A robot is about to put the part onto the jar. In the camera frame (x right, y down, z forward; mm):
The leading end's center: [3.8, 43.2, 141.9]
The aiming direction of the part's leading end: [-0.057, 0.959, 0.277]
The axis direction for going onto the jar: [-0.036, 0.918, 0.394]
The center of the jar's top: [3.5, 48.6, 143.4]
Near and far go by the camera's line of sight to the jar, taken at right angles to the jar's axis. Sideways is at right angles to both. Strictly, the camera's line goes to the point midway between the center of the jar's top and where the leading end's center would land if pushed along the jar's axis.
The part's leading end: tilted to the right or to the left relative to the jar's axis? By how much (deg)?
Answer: left, 1°
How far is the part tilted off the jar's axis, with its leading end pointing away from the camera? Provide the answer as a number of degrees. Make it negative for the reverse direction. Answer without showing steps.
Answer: -7
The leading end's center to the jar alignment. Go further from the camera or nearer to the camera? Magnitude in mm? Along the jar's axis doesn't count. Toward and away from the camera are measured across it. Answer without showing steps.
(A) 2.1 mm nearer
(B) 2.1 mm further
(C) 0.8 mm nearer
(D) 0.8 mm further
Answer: C
